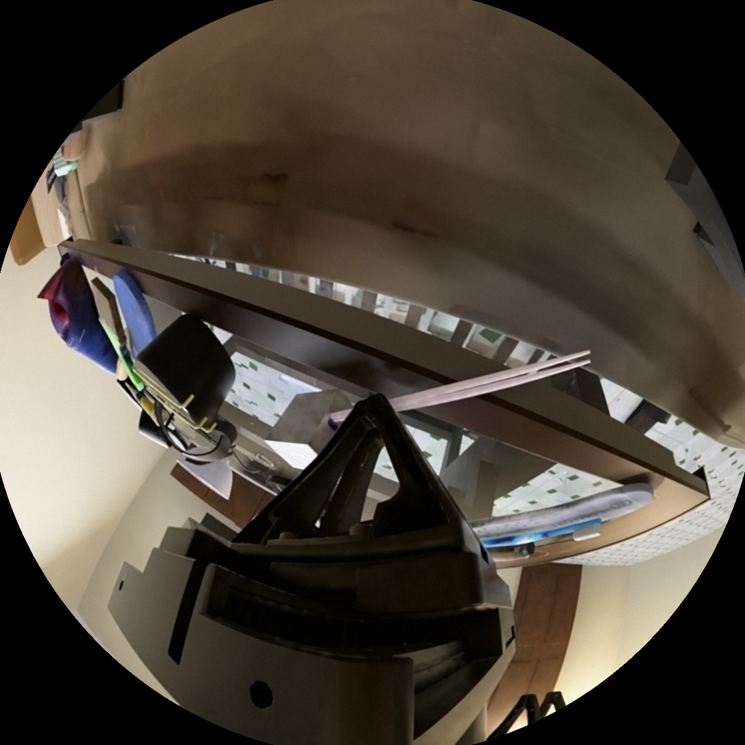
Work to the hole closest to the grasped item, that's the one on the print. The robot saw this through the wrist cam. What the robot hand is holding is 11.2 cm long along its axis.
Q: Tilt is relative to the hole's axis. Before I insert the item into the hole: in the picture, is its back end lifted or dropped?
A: Lifted

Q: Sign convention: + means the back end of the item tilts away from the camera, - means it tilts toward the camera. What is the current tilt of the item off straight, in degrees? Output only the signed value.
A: +3

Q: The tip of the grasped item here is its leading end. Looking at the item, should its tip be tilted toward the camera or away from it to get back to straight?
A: away

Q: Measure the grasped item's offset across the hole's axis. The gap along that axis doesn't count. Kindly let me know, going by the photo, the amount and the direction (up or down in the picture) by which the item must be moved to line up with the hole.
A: Down, 3.4 mm

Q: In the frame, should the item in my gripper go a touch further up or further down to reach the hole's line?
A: down
